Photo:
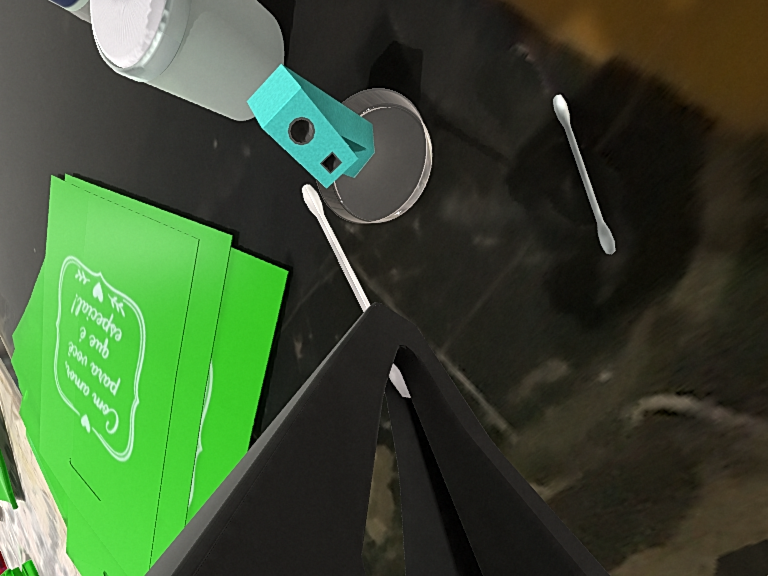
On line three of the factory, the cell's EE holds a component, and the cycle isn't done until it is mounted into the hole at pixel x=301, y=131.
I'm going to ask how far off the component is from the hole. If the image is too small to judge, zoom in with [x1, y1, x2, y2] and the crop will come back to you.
[200, 80, 390, 270]
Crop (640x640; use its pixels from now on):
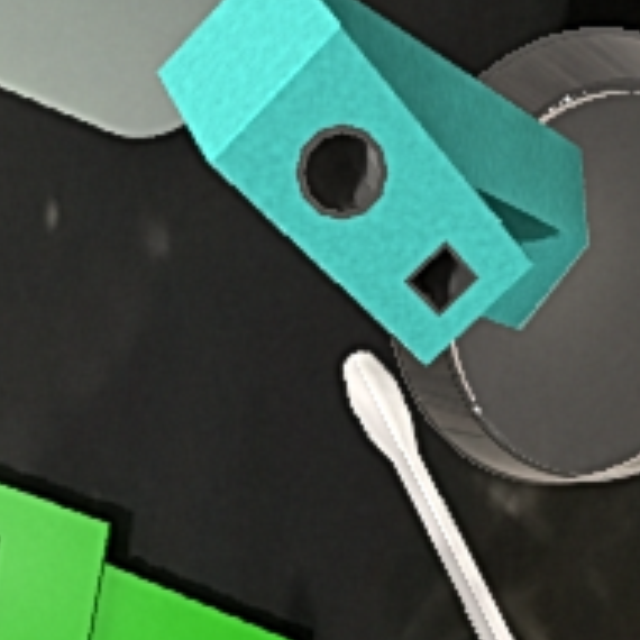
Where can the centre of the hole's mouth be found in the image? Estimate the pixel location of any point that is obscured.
(342, 173)
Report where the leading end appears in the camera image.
(356, 359)
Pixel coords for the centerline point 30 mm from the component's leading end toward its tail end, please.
(458, 561)
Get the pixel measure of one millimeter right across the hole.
8.7
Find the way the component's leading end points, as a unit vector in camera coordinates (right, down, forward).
[-0.42, -0.76, 0.50]
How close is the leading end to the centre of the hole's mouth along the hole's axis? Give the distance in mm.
26.4 mm
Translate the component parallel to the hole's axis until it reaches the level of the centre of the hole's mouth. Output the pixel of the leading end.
(282, 235)
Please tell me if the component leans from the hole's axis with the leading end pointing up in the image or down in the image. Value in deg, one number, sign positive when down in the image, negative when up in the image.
-3
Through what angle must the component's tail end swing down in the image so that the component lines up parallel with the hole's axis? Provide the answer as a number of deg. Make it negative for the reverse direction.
-3
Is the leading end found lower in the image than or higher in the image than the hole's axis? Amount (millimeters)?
Lower, 5.3 mm
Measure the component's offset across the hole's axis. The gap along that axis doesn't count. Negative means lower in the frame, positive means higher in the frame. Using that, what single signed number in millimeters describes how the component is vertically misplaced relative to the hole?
-5.3 mm
